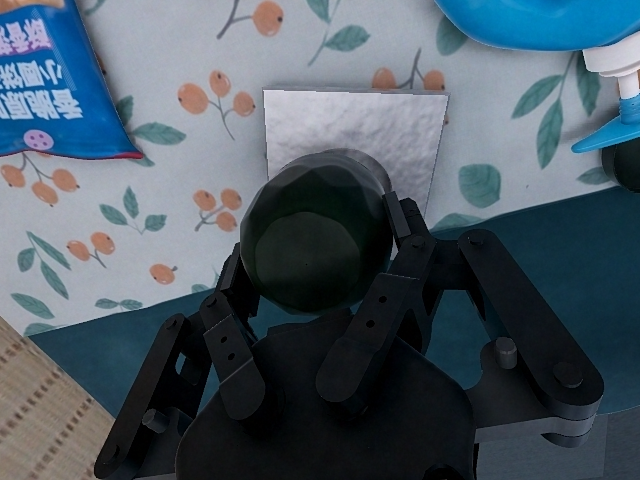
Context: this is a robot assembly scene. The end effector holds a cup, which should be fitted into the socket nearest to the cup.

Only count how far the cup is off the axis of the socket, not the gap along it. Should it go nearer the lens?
No

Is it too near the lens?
Yes

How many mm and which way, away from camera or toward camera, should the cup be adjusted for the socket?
11.2 mm away from the camera.

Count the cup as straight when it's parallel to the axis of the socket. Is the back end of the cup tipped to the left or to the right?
left

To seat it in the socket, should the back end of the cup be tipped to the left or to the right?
right

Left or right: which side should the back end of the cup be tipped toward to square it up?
Right

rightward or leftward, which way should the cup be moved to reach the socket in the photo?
rightward

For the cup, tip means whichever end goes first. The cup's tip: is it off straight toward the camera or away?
Away, by 10°.

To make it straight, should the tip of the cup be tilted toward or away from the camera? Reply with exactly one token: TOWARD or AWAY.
TOWARD
